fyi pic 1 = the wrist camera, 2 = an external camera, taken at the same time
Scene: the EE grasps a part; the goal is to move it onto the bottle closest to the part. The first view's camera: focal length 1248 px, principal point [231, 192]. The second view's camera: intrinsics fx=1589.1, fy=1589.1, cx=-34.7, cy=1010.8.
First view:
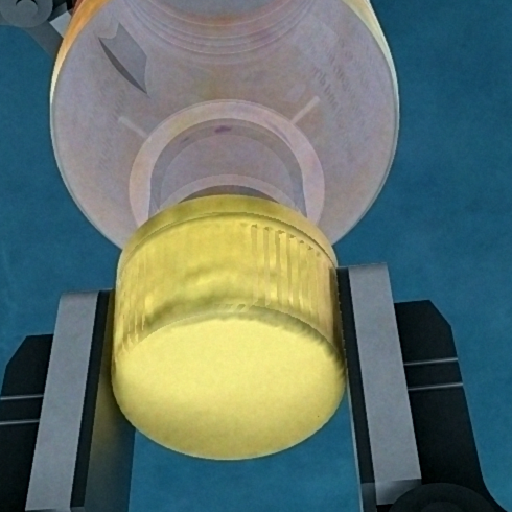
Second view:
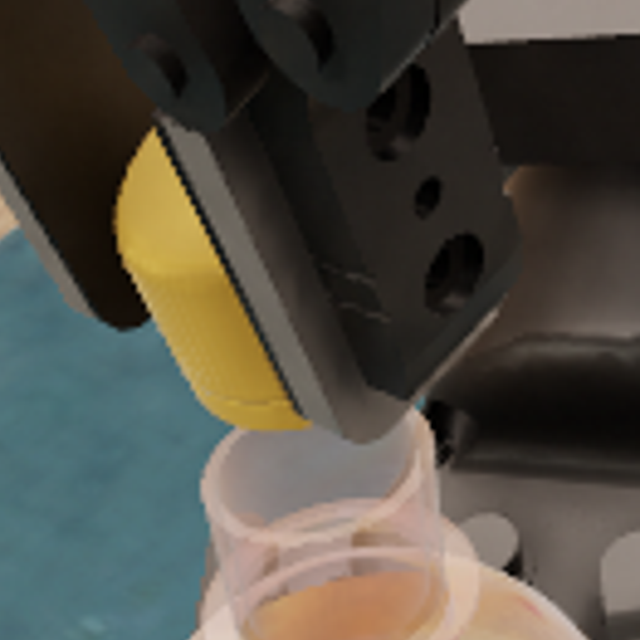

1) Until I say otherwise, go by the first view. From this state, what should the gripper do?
Tilt the part's tail end 14 degrees closer to the camera, pivoting on its leading end. Move the part 4.5 mm farther from the camera. Then guide it straight on.

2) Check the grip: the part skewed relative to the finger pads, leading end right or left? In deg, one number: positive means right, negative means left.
0

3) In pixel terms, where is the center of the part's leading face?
[227, 279]

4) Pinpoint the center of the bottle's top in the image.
[228, 249]

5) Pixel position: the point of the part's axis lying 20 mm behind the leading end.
[229, 389]

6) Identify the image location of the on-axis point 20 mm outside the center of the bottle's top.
[228, 319]

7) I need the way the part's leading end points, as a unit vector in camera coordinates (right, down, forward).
[-0.01, -0.64, 0.76]

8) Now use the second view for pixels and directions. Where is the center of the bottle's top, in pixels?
[314, 463]

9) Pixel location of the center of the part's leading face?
[327, 307]

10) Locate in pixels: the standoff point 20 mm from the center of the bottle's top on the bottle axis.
[286, 302]

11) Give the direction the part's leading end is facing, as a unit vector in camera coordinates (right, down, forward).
[0.51, 0.38, 0.77]

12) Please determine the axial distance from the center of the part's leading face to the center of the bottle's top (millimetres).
16.7 mm

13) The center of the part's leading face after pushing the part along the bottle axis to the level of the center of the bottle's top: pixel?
[348, 441]

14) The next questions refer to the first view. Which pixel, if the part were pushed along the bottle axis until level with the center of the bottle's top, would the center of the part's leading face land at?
[227, 223]

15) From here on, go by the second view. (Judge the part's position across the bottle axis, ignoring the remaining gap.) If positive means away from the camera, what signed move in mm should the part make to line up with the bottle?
-2.3 mm

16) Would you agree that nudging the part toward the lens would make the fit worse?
No

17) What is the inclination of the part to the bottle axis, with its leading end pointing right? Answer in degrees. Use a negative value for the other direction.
+12

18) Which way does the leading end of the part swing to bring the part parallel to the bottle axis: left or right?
left
